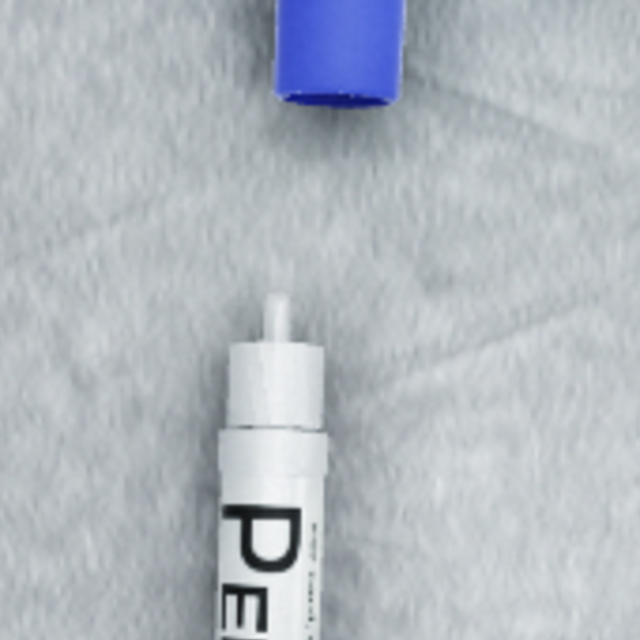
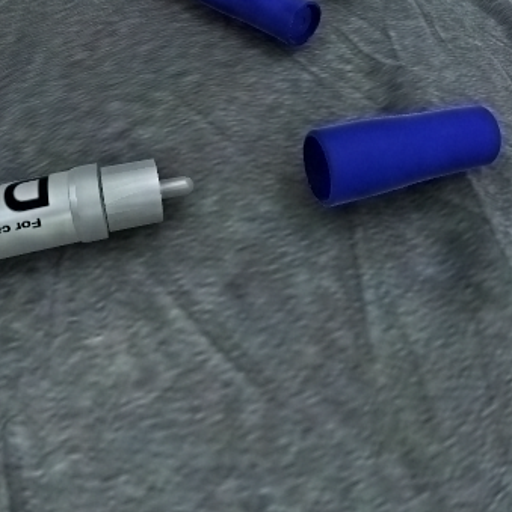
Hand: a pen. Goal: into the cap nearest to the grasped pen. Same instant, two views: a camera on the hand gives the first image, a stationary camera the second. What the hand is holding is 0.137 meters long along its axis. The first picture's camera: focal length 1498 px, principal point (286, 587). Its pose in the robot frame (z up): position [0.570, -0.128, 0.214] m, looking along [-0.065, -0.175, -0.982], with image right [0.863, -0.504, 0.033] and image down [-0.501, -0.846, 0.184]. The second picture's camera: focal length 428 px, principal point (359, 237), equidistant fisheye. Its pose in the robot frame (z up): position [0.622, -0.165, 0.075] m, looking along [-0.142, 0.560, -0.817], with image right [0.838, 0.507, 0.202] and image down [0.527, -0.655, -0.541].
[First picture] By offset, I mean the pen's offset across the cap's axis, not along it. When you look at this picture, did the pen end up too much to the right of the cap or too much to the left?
left
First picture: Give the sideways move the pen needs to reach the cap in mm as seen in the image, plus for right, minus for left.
+7 mm
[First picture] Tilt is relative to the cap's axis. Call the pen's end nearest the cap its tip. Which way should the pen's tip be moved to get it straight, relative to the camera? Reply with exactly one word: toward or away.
toward
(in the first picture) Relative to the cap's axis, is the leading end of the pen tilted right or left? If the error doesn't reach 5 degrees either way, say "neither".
neither
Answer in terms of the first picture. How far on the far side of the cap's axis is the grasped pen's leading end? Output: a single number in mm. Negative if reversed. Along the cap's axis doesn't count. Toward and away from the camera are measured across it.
3
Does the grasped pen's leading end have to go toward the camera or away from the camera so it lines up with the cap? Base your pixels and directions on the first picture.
toward
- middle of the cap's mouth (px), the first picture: (336, 100)
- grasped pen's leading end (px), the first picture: (278, 290)
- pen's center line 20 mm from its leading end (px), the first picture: (274, 437)
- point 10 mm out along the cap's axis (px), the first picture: (332, 179)
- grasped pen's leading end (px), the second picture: (193, 184)
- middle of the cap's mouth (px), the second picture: (316, 169)
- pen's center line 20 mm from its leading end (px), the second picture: (99, 201)
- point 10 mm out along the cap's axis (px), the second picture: (270, 180)
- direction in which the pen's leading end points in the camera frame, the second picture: [0.84, -0.19, 0.51]
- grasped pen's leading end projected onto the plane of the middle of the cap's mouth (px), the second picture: (303, 157)
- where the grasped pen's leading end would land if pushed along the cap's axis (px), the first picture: (286, 100)
